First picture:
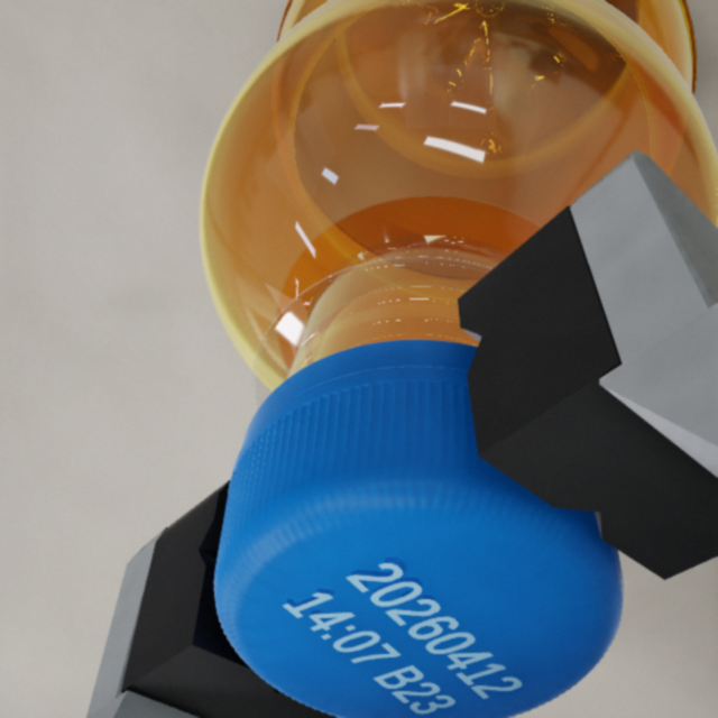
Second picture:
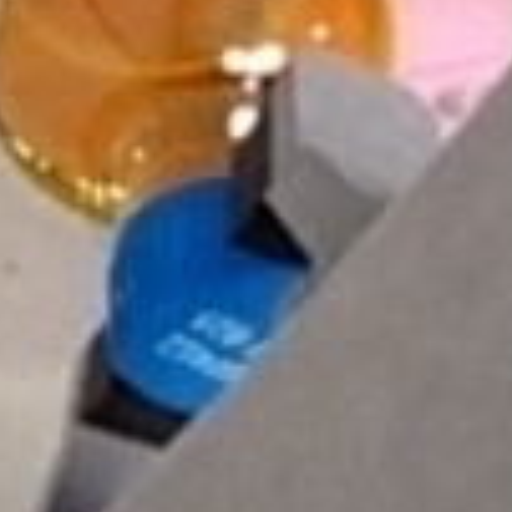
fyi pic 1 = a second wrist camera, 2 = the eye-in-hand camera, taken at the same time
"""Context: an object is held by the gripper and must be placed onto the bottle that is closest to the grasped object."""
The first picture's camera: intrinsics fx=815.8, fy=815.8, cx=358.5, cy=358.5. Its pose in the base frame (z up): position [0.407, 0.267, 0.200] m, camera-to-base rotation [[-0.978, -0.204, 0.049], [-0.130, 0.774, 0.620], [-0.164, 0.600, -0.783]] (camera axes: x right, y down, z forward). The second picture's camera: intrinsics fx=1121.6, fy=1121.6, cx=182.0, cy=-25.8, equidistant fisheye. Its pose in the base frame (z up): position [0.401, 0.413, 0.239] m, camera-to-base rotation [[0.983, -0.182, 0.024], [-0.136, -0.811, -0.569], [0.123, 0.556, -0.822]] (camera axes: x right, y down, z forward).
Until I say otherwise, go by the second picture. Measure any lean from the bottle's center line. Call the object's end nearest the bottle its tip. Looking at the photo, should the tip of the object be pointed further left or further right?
It should be pointed further left.
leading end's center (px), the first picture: x=415, y=475
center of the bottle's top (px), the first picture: x=424, y=441
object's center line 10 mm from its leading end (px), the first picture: x=415, y=579
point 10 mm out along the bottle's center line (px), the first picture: x=410, y=532
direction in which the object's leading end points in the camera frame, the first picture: [0.06, -0.62, 0.78]
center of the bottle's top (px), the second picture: x=223, y=227
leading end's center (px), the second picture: x=231, y=255
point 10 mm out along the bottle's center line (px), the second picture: x=236, y=291
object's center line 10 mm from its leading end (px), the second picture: x=235, y=324
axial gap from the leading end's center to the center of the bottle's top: 4 mm
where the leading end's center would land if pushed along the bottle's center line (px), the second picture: x=225, y=228
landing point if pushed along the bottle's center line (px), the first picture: x=421, y=438

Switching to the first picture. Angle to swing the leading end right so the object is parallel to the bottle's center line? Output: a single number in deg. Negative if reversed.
+6

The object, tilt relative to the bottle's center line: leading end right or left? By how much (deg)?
6° left
